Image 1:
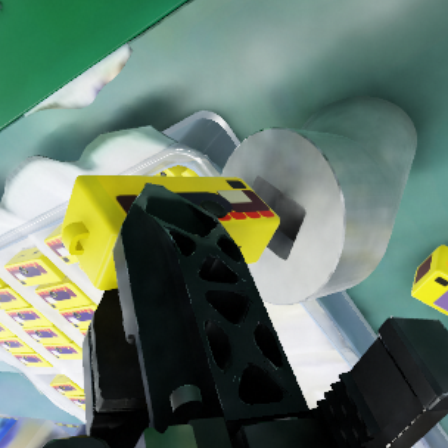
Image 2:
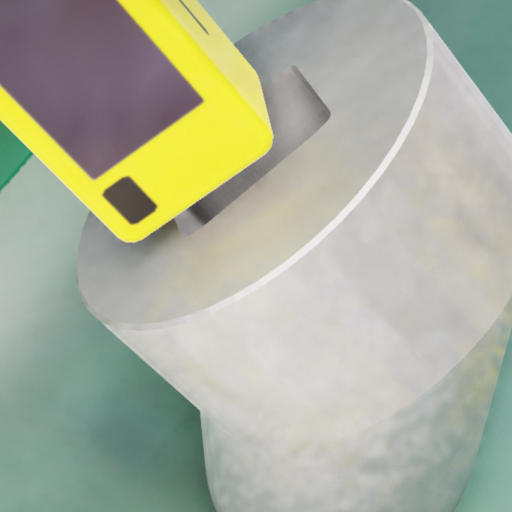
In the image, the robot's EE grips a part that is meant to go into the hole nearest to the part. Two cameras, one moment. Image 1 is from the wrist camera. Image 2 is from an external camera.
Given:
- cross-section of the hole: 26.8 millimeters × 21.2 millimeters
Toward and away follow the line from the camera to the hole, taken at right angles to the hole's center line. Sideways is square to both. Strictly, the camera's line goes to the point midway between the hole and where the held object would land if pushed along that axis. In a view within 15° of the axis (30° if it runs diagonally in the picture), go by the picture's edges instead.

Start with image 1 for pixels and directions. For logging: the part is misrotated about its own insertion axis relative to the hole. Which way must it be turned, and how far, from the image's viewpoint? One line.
counterclockwise 9 degrees

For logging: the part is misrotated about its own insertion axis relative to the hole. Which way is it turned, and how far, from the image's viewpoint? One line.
clockwise 9 degrees

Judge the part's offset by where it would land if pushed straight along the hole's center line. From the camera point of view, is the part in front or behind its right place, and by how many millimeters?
Behind, 6.5 mm
